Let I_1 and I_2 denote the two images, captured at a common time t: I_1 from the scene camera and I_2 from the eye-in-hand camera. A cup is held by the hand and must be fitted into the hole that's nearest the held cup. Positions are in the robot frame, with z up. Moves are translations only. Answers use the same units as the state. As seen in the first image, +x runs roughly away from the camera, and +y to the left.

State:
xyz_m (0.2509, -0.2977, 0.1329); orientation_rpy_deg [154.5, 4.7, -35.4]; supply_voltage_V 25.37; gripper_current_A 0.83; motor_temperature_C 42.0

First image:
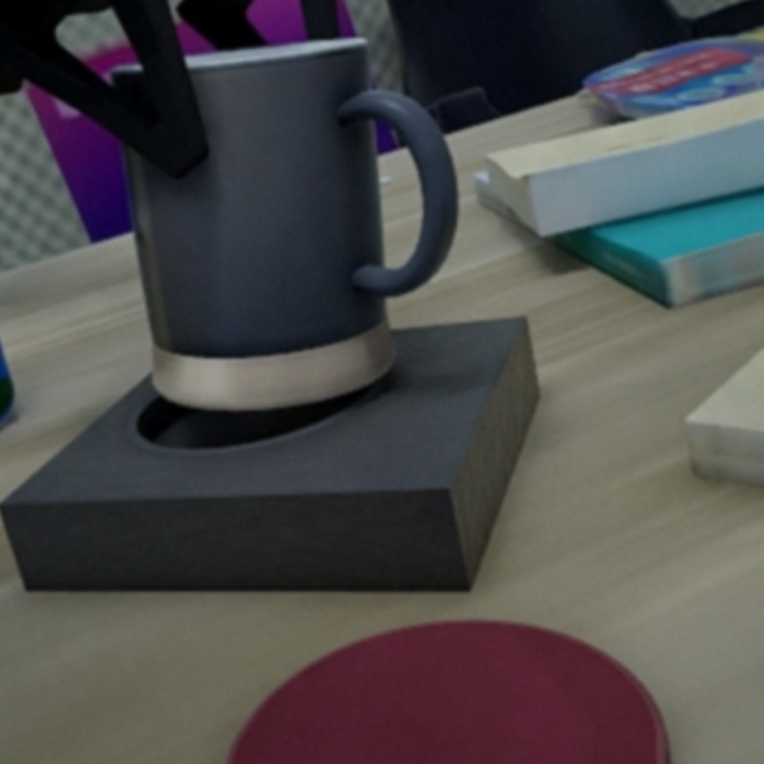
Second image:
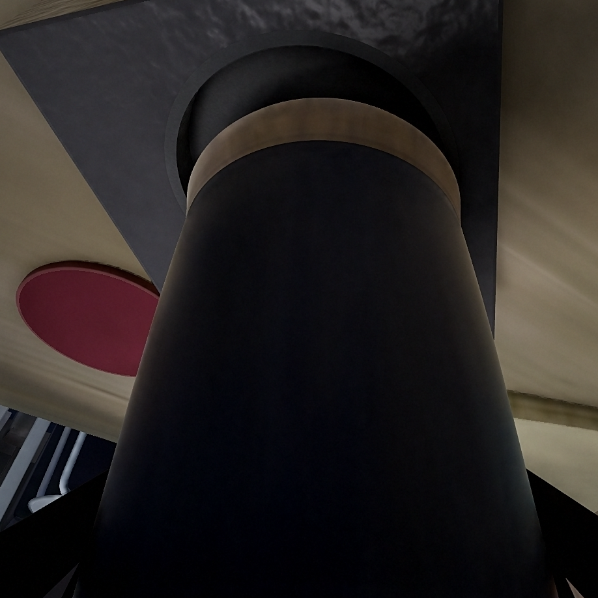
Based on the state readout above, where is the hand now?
(0.2509, -0.2977, 0.1329)
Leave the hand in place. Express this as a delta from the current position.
(0.0000, 0.0000, 0.0000)
